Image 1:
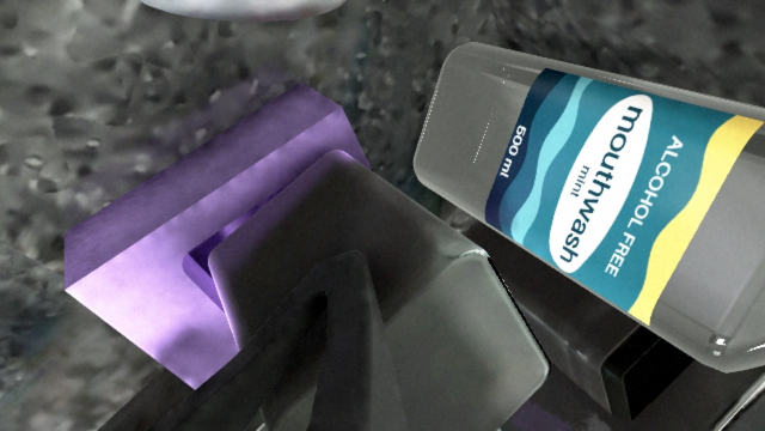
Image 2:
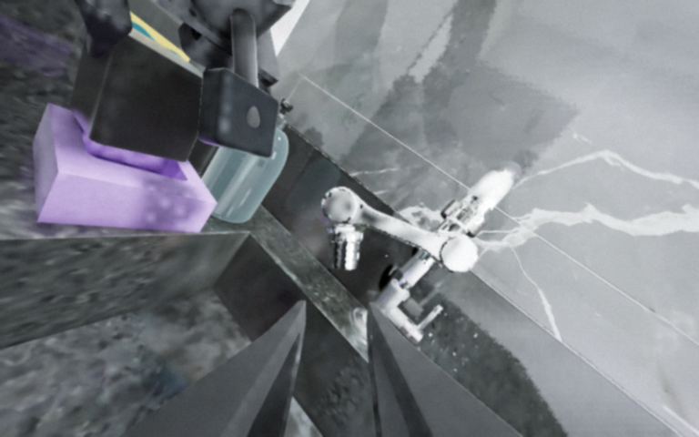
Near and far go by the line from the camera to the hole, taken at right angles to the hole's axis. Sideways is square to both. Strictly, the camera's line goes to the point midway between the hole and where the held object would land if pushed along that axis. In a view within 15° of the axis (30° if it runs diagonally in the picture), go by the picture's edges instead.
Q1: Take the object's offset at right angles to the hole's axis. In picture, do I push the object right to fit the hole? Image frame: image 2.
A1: Yes
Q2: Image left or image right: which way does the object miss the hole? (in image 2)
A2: Image left
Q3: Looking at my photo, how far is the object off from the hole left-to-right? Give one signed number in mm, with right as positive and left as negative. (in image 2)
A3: -7.2 mm
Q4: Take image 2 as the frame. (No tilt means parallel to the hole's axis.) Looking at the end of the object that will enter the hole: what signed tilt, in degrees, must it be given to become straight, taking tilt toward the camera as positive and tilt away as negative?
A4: 2°
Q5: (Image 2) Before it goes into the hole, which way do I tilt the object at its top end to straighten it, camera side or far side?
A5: Far side
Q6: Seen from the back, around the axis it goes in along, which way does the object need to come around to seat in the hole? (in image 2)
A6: Clockwise
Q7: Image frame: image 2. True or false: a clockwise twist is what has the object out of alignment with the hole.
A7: False
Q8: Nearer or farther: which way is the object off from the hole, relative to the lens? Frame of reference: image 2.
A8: Farther
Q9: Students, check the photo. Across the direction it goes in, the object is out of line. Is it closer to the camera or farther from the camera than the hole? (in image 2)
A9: Farther
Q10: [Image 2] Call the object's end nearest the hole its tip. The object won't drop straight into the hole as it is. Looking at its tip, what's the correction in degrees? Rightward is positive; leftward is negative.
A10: -5°
